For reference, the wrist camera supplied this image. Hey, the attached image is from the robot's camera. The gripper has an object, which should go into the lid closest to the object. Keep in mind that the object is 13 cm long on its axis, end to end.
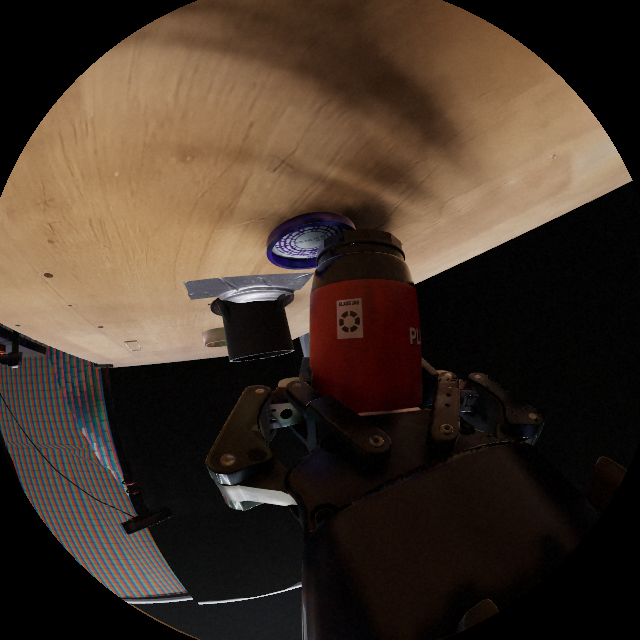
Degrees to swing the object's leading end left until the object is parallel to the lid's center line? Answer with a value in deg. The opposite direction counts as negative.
11
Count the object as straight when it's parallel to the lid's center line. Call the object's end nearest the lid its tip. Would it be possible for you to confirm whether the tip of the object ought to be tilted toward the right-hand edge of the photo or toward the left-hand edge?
It ought to be tilted toward the left-hand edge.
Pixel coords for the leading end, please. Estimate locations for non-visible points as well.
[359, 249]
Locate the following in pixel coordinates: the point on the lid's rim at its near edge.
[302, 228]
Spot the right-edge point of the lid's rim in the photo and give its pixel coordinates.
[354, 238]
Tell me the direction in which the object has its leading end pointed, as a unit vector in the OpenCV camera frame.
[-0.01, -0.99, 0.17]
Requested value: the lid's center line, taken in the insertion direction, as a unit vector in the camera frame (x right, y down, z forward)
[-0.20, -0.96, 0.18]
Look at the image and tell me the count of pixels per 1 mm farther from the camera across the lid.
0.7
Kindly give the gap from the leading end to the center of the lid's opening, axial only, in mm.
7 mm
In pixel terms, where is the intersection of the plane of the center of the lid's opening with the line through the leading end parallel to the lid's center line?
[357, 240]
